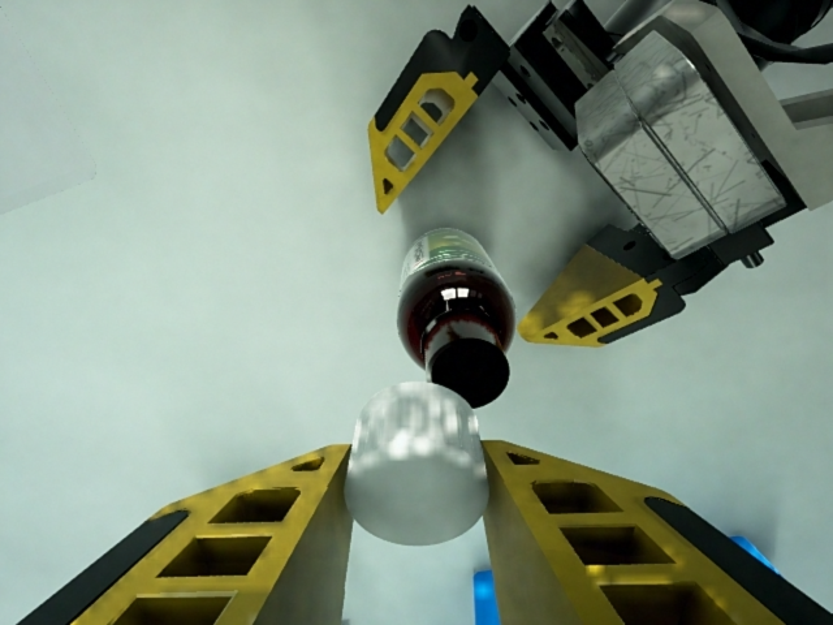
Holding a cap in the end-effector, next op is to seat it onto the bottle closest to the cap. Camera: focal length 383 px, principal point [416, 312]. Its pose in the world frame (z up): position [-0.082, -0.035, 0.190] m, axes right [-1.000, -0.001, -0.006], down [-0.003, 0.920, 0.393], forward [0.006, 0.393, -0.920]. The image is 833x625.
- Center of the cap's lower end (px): [417, 431]
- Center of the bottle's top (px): [467, 375]
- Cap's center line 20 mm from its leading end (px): [416, 502]
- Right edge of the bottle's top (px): [510, 371]
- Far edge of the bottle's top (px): [470, 409]
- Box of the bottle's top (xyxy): [425, 337, 509, 409]
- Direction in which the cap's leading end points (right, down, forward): [0.01, -0.42, 0.91]
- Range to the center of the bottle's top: 12.0 cm
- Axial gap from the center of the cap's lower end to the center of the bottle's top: 25.4 mm
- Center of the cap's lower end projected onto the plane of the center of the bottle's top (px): [417, 375]
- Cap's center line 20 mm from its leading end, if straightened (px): [416, 500]

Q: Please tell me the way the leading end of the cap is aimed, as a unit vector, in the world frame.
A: [0.00, -0.03, -1.00]

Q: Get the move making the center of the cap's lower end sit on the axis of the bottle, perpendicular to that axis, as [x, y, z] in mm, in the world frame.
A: [-15.4, -0.1, 0.0]

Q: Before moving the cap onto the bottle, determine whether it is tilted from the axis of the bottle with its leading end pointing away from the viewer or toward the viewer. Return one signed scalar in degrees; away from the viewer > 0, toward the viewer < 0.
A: -2

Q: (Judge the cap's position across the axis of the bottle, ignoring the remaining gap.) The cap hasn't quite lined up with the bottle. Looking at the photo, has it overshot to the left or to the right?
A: It has overshot to the left.

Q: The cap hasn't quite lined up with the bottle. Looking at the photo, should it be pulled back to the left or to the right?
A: It should be pulled back to the right.

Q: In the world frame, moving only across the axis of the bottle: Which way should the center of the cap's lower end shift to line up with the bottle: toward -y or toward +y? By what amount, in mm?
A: -y, 0.1 mm

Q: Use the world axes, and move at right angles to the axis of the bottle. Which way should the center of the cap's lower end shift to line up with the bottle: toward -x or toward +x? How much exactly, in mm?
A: -x, 15.4 mm
